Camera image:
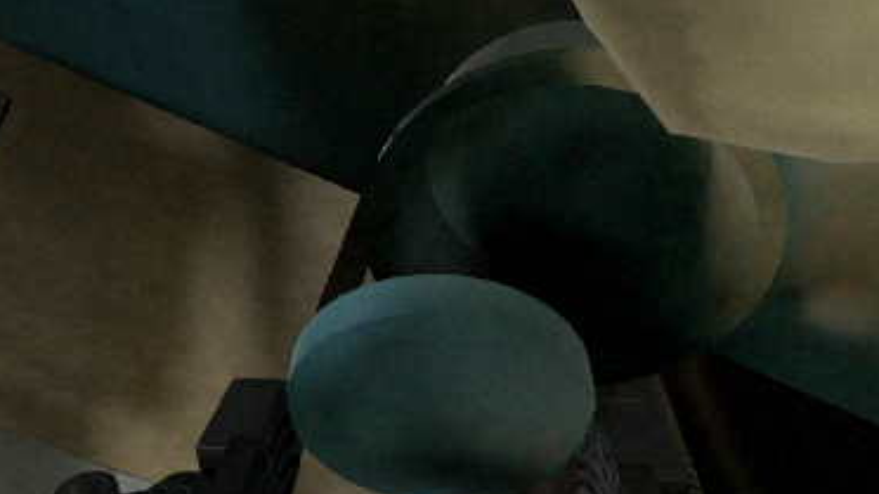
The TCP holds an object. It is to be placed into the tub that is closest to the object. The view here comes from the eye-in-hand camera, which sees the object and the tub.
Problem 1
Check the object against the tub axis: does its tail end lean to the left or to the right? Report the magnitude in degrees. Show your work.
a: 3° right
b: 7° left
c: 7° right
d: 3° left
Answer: Leading end at (438,371)
10 mm back along its center line: (436,426)
If it were straight, that would be at (427,423)
The difference has a component of 9.0 px to the right
At about 7.07 px/mm, that's 9.0 / 7.07 = 1.3 mm
Its tail end leans asin(1.3 / 10) = 7° that way, so its leading end points to the left
=> c
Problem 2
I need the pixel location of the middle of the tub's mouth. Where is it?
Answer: (555,252)
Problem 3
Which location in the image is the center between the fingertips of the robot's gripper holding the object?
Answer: (436,428)
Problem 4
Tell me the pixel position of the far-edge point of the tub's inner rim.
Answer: (532,371)
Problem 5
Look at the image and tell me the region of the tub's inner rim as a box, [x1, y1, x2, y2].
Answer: [382, 84, 758, 373]
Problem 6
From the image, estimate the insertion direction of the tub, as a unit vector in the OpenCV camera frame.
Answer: [0.24, -0.67, 0.70]
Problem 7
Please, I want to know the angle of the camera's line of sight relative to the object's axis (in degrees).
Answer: 50
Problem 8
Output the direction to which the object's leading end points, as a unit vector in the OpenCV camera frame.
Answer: [0.11, -0.71, 0.70]
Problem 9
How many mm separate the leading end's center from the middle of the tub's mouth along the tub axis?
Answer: 32.6 mm
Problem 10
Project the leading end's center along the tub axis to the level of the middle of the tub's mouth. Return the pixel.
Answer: (465,242)
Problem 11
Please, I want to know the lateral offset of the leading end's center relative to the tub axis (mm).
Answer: 16.2
